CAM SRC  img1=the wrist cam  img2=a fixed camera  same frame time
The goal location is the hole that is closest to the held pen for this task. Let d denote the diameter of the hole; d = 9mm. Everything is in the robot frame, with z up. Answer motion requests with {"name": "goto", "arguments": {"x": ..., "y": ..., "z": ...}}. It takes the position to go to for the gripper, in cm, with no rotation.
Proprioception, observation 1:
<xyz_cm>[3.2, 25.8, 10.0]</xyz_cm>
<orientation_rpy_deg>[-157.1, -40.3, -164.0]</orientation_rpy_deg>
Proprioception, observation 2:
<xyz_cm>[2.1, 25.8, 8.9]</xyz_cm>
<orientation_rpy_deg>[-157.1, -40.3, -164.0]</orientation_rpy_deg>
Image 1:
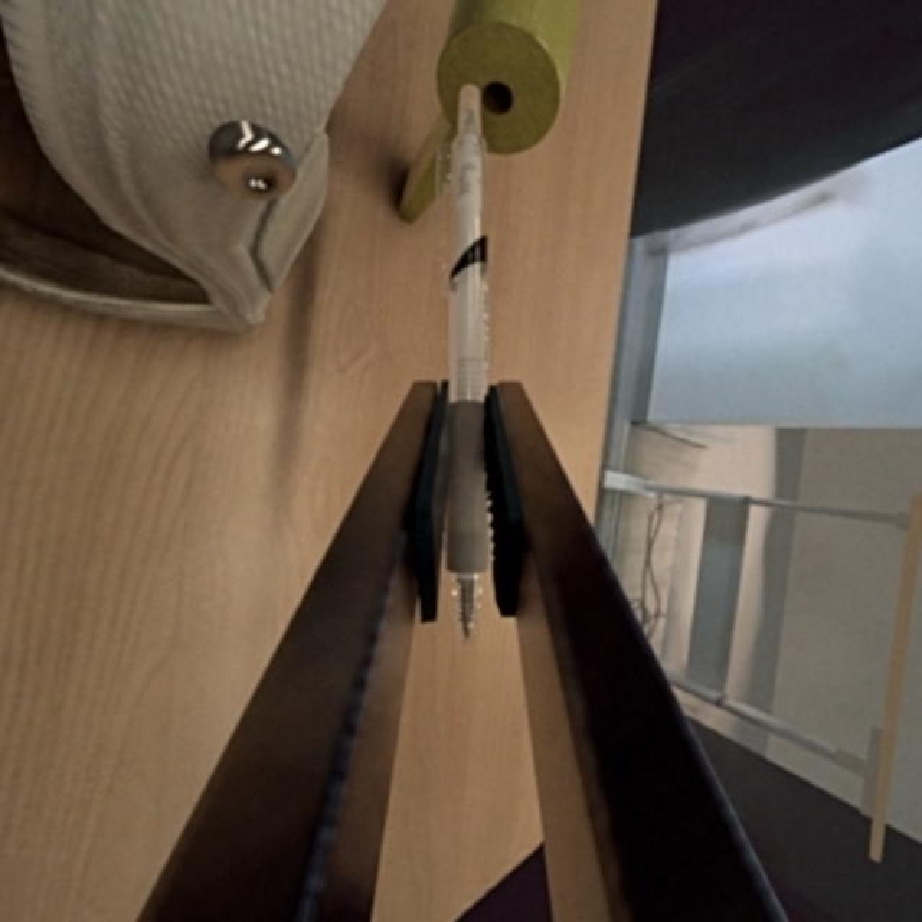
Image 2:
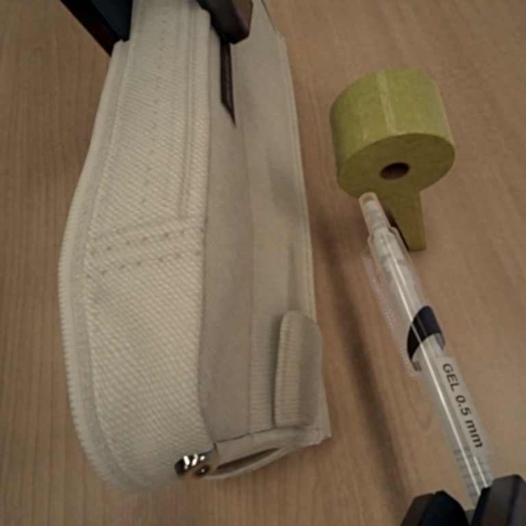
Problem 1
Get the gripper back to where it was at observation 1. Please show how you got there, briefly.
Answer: Now at [2.1, 25.8, 8.9]
Move by [1.1, 0.0, 1.1]
x: 2.1 + 1.1 = 3.2
y: 25.8 + 0.0 = 25.8
z: 8.9 + 1.1 = 10.0
=> {"name": "goto", "arguments": {"x": 3.2, "y": 25.8, "z": 10.0}}
